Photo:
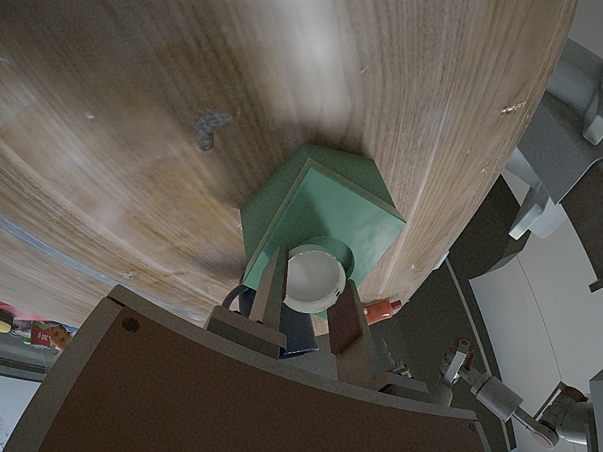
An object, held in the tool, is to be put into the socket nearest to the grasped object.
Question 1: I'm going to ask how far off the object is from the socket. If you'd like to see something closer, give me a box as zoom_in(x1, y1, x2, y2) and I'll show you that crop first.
zoom_in(220, 180, 410, 370)
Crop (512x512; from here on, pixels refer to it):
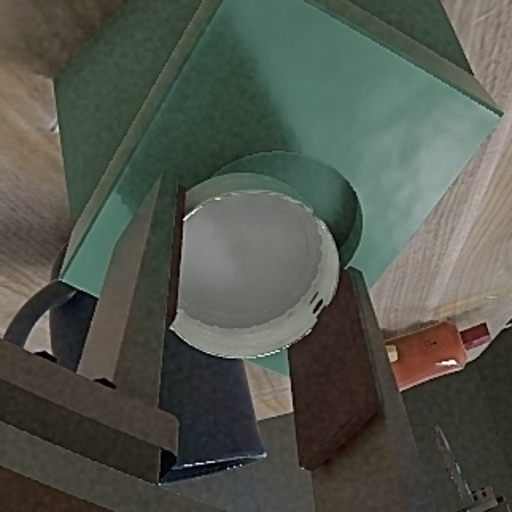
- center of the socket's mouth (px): (275, 229)
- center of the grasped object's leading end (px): (239, 252)
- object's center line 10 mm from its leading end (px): (245, 271)
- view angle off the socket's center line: 32.7°
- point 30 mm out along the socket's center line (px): (285, 309)
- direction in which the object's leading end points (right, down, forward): [-0.11, -0.24, 0.96]
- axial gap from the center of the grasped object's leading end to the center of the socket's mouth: 8.6 mm
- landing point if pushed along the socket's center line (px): (238, 231)
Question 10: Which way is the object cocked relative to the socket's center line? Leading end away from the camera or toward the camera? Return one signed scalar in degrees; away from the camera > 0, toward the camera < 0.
9.9
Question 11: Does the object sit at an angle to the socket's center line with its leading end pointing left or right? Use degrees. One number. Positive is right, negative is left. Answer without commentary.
-7.2
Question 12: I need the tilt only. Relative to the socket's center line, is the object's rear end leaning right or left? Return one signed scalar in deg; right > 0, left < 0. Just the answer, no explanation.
7.2
